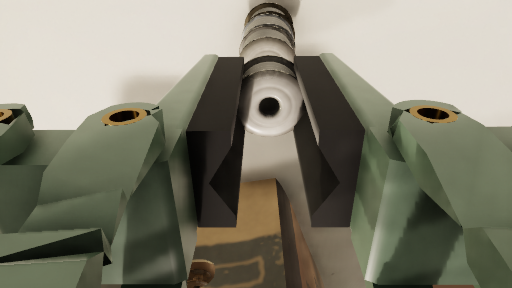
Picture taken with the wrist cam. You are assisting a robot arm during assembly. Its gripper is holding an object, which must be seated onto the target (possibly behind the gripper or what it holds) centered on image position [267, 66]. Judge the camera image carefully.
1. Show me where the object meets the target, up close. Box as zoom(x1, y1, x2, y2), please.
zoom(170, 0, 340, 170)
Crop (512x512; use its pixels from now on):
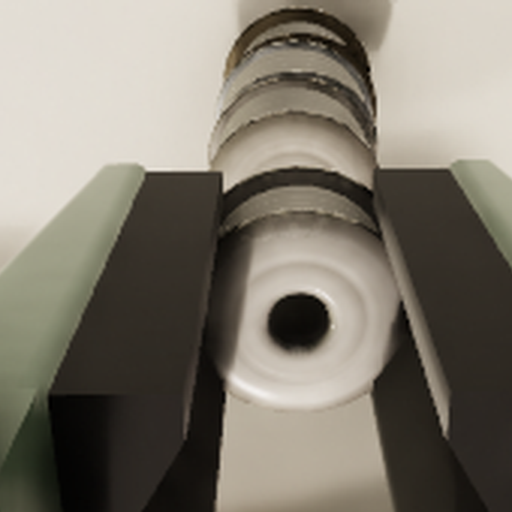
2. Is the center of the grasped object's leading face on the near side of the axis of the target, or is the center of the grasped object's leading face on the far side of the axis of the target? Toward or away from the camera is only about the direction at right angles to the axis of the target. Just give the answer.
Near side
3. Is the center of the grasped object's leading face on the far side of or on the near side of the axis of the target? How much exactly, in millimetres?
Near side, 4.2 mm
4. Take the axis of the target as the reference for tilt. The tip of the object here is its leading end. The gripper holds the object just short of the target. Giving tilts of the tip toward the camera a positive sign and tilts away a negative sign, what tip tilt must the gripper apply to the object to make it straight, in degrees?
+4°
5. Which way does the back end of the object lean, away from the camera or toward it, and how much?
Toward the camera, 4 degrees.
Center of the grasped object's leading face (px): [297, 264]
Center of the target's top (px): [293, 200]
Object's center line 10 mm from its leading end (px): [299, 313]
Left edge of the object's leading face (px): [191, 269]
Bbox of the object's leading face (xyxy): [191, 163, 403, 353]
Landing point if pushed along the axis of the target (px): [292, 168]
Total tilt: 4°
